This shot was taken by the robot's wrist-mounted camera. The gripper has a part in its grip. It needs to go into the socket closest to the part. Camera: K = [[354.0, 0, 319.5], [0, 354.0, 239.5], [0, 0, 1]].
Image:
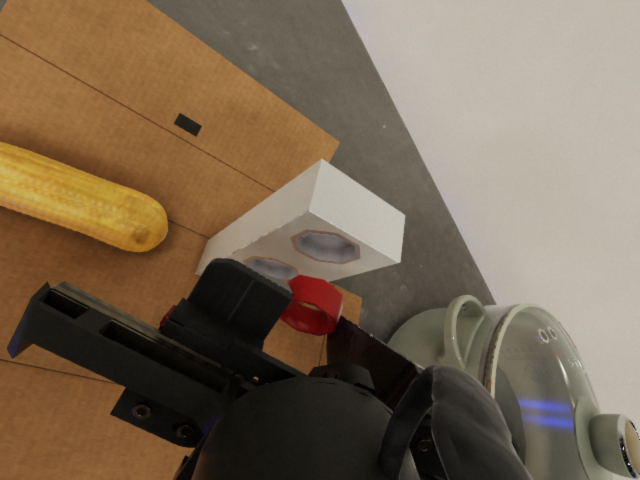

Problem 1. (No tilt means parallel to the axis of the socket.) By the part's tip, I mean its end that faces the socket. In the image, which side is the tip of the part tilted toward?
Right
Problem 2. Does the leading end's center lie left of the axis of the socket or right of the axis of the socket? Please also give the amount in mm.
left, 1 mm
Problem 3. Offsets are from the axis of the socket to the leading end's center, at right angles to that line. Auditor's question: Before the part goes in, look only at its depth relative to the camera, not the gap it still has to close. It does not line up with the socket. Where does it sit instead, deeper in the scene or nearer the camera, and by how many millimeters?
Deeper in the scene, 3 mm
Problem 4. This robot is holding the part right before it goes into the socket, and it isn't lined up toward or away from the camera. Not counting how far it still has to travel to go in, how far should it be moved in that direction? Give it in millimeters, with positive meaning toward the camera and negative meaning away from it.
+3 mm
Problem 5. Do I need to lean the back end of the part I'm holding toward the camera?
No.
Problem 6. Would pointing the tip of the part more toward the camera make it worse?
No
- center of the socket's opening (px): (325, 248)
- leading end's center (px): (314, 294)
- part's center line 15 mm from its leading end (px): (305, 318)
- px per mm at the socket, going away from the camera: 0.8
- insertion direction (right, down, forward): [0.20, -0.87, 0.45]
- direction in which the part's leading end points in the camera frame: [0.29, -0.70, 0.65]
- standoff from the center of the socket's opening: 28 mm
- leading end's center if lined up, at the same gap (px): (315, 293)
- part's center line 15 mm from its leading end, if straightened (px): (308, 321)
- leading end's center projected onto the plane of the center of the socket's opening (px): (324, 249)
